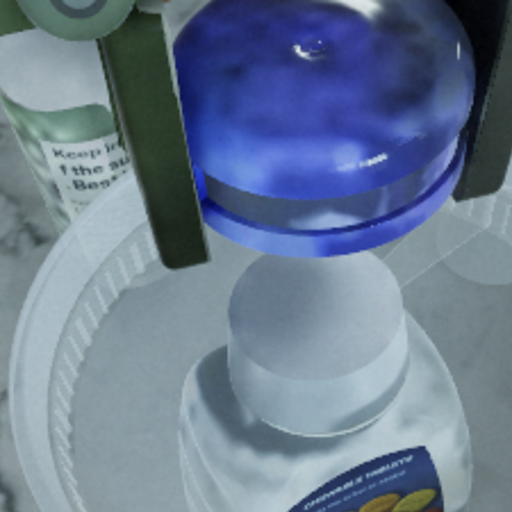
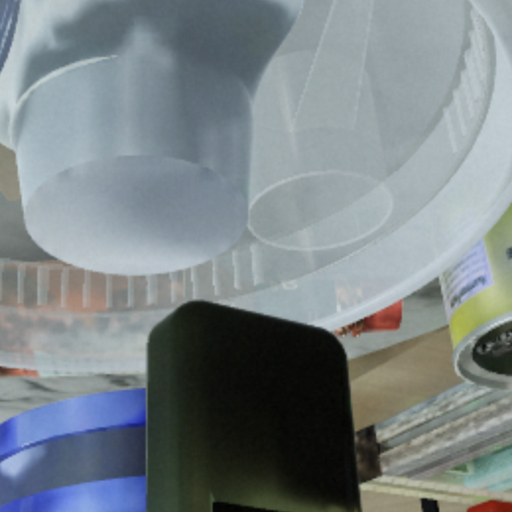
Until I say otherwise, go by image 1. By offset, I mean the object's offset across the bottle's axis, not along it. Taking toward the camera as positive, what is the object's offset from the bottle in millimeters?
-2.1 mm
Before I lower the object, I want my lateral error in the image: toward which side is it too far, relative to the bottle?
The right.
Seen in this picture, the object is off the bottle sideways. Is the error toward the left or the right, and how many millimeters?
Toward the right, 1.8 mm
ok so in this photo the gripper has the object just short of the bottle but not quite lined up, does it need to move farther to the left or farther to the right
farther to the left
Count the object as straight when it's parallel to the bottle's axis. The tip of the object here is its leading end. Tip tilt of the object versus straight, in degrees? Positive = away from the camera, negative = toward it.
-3.9°
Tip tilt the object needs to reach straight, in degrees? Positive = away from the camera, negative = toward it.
+3.9°
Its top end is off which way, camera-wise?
Away from the camera.
